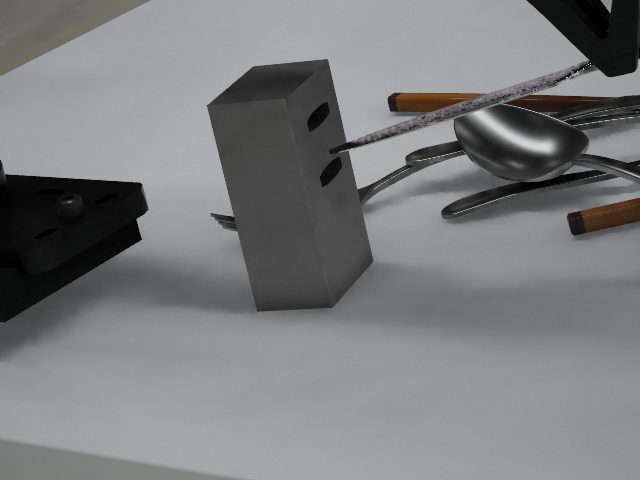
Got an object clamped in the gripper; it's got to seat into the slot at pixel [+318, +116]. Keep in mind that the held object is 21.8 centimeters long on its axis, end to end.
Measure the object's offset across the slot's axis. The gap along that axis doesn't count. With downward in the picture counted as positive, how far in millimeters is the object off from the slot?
+13.5 mm
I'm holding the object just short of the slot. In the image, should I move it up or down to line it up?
up
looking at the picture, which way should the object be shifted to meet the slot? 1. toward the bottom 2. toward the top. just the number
2
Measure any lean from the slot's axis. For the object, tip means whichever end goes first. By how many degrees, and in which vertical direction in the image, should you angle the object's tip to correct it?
12° up
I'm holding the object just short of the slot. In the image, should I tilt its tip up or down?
Up
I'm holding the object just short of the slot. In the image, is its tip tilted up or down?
Down
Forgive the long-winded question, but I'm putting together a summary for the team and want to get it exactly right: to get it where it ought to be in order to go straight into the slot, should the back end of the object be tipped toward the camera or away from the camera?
Away
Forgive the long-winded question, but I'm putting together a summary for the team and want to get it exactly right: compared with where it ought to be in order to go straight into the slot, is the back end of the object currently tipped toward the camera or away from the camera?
Toward
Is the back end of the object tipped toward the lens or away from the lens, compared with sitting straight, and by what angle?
Toward the lens, 2°
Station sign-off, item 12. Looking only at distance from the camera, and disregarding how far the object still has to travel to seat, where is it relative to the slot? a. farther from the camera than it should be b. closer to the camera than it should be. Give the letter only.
b
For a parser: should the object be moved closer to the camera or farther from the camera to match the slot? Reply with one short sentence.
It should be moved farther from the camera.
